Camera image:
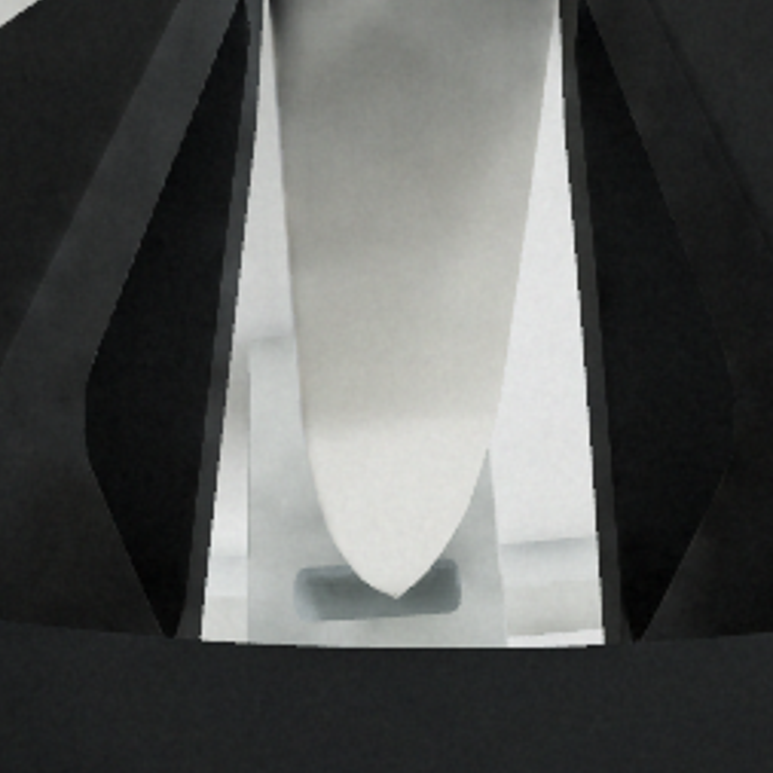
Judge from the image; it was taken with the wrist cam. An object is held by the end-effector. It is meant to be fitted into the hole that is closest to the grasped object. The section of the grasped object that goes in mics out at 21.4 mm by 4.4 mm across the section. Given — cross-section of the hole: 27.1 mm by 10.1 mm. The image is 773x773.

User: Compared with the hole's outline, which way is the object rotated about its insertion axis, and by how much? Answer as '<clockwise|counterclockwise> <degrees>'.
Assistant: counterclockwise 9
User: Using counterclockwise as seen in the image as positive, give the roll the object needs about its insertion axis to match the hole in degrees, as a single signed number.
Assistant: -9
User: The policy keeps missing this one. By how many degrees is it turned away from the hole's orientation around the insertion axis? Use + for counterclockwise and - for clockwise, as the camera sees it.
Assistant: 9°
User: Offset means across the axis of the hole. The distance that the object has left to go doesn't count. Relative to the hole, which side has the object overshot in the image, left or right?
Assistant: Right
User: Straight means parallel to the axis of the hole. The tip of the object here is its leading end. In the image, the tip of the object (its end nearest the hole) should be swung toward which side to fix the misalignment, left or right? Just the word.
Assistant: right
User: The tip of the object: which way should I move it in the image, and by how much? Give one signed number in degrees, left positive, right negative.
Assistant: -6°
